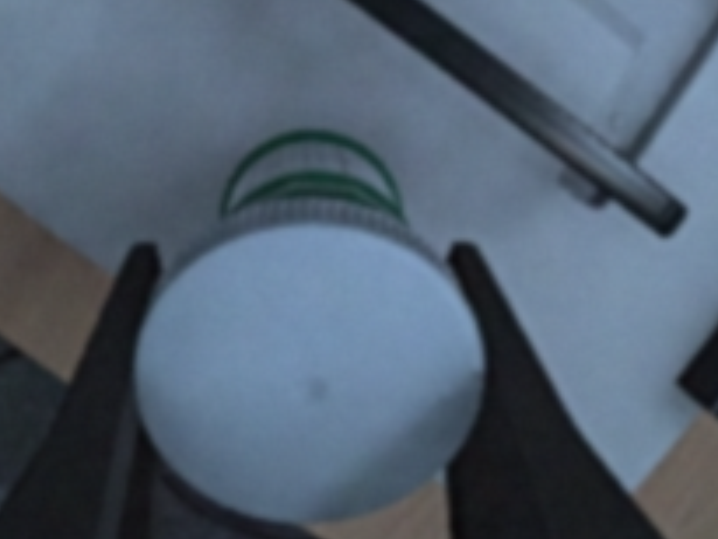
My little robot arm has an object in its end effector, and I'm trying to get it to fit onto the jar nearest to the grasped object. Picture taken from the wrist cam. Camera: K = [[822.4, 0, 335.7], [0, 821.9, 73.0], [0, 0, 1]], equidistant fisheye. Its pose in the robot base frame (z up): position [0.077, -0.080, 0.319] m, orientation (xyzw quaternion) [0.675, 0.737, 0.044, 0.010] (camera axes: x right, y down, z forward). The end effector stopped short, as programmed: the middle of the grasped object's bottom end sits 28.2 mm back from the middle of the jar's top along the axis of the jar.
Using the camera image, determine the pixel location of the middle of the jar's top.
(316, 296)
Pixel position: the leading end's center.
(308, 354)
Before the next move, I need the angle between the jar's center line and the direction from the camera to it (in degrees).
20
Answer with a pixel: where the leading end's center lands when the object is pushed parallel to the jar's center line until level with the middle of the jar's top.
(305, 281)
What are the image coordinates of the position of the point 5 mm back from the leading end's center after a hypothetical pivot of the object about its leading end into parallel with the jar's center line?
(308, 371)
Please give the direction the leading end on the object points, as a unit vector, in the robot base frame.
[-0.06, -0.02, -1.00]
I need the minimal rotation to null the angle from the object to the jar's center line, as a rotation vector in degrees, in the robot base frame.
[1, -3, 0]
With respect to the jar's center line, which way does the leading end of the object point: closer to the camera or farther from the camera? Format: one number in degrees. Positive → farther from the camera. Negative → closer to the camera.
-3
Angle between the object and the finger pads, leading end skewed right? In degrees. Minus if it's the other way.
+1
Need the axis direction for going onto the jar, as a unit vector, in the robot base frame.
[0.00, 0.00, -1.00]
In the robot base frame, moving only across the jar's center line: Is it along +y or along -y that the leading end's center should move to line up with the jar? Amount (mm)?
1.9 mm +y
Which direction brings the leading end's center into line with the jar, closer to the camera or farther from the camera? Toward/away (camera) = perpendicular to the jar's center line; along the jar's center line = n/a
farther
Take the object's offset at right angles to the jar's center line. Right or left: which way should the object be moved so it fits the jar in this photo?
right
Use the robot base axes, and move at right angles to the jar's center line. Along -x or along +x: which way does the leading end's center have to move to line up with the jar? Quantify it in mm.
2.4 mm +x
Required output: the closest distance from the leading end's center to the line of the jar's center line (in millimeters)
3.0
